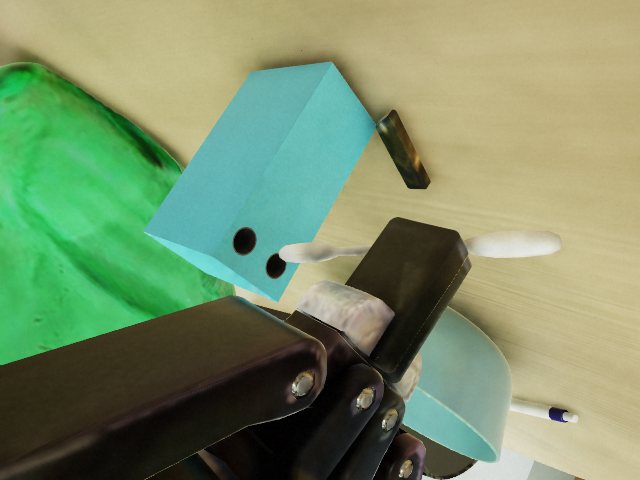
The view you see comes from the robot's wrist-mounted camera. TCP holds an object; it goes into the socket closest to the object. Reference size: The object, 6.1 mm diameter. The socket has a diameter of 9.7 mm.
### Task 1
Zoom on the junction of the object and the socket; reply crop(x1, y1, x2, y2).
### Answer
crop(160, 180, 370, 390)
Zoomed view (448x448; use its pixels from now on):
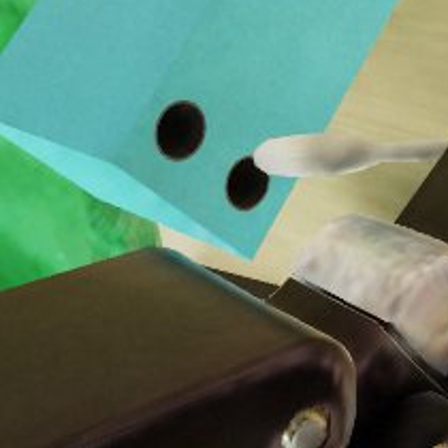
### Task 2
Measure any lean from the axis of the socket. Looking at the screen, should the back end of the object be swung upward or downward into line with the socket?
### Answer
downward
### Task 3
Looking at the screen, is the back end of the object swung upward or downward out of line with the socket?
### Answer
upward
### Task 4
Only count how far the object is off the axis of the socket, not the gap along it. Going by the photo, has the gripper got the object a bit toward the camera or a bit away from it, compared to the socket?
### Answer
A bit toward the camera, 6.0 mm.
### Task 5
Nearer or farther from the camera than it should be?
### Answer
nearer
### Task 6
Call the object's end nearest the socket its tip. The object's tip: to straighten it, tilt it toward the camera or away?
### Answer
Away, by 5.9°.
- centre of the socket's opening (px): (180, 130)
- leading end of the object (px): (257, 157)
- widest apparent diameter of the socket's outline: 57 px
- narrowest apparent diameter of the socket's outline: 45 px
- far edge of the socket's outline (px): (202, 137)
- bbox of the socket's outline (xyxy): [157, 103, 203, 158]
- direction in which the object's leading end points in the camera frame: [-0.80, 0.05, 0.59]
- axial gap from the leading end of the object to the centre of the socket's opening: 28.0 mm
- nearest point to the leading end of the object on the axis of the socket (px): (286, 162)
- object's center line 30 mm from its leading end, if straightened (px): (404, 202)
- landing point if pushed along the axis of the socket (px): (152, 125)
